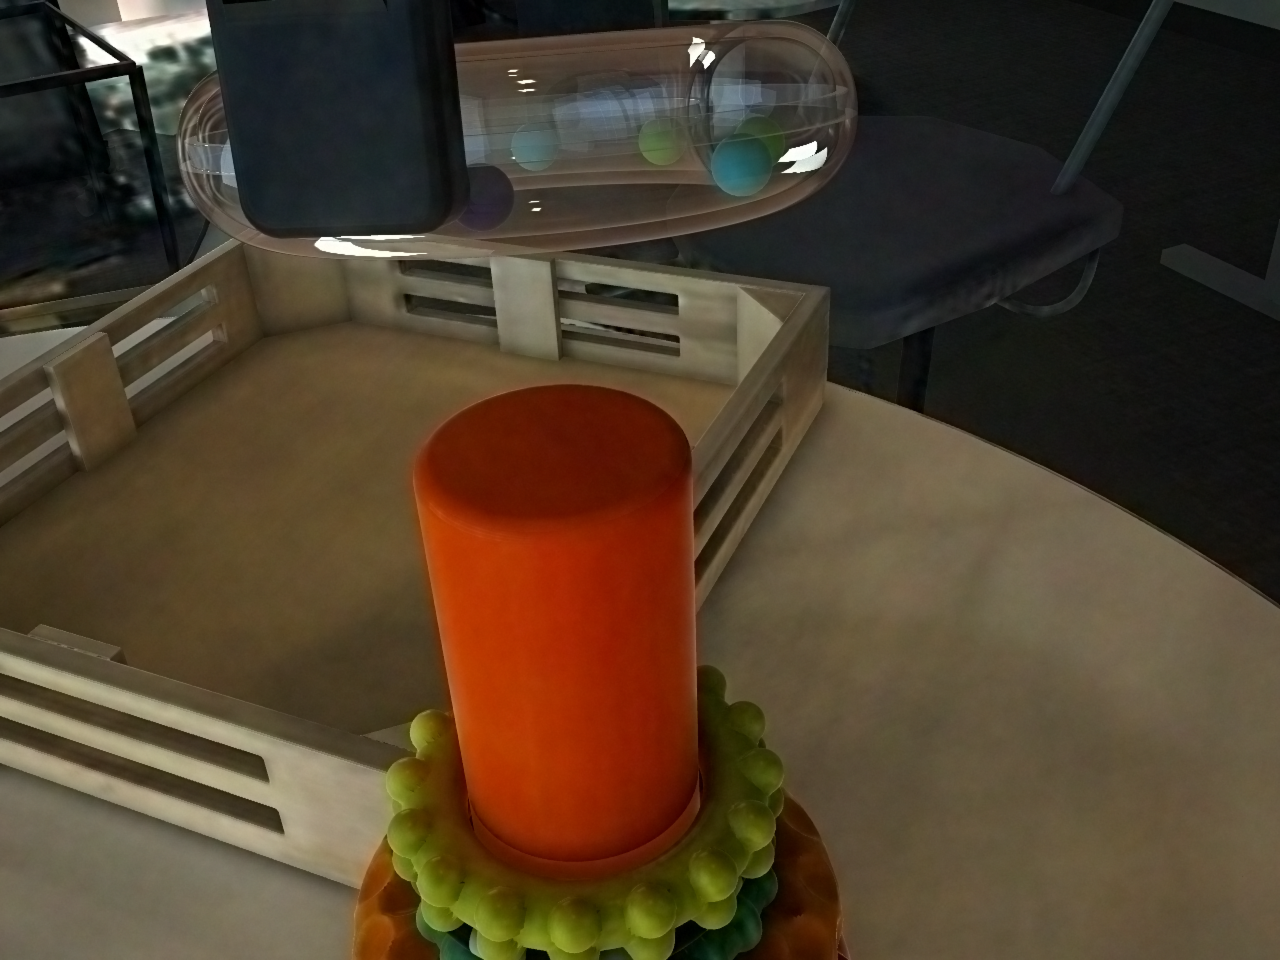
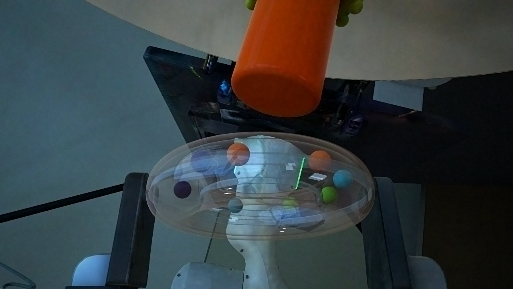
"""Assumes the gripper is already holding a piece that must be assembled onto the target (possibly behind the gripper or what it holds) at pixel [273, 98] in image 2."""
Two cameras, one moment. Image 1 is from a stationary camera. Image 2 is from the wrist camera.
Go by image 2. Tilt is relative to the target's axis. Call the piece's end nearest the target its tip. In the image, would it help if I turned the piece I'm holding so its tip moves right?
Yes
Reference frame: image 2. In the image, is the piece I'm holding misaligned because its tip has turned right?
No
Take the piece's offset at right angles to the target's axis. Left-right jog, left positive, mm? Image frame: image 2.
2.3 mm
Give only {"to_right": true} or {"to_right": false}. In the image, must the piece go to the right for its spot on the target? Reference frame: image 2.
{"to_right": false}
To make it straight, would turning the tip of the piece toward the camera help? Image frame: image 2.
Yes
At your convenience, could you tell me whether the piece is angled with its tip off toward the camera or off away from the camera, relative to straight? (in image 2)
Away
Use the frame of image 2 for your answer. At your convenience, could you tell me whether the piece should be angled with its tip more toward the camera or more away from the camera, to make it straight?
Toward
